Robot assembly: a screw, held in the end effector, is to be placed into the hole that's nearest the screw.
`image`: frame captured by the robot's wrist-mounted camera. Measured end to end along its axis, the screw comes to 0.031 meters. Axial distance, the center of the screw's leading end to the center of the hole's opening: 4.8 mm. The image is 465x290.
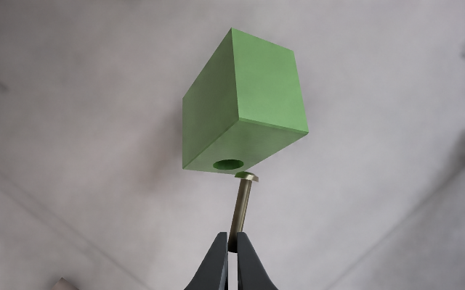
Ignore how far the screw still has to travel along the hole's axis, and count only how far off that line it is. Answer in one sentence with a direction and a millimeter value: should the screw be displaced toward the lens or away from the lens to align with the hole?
It should be displaced 2.6 mm away from the lens.
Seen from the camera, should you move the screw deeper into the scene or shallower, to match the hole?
Deeper
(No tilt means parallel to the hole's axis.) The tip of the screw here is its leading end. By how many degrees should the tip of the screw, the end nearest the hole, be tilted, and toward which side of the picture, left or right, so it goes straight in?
16° to the left
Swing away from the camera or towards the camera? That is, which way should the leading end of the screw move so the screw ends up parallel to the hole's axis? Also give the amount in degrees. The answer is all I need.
away, 13 deg
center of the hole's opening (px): [228, 164]
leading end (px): [247, 172]
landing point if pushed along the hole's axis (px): [246, 161]
